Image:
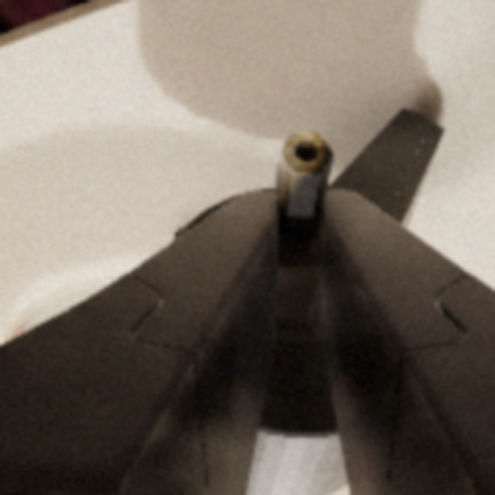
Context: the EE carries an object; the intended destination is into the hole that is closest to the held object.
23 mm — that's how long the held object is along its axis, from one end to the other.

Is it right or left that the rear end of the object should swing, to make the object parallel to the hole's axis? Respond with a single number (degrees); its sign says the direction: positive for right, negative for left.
2
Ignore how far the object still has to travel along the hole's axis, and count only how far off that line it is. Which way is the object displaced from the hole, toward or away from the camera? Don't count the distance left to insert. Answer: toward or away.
away
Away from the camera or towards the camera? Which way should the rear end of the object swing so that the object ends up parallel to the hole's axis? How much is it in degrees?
Away, 9°
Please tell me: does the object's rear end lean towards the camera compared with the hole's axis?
Yes
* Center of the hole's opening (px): [298, 301]
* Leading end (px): [293, 238]
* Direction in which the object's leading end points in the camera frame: [-0.08, 0.49, 0.87]
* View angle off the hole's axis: 31°
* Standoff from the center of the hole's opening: 6 mm
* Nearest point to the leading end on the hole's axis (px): [304, 278]
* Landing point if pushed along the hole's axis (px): [288, 262]
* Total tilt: 9°
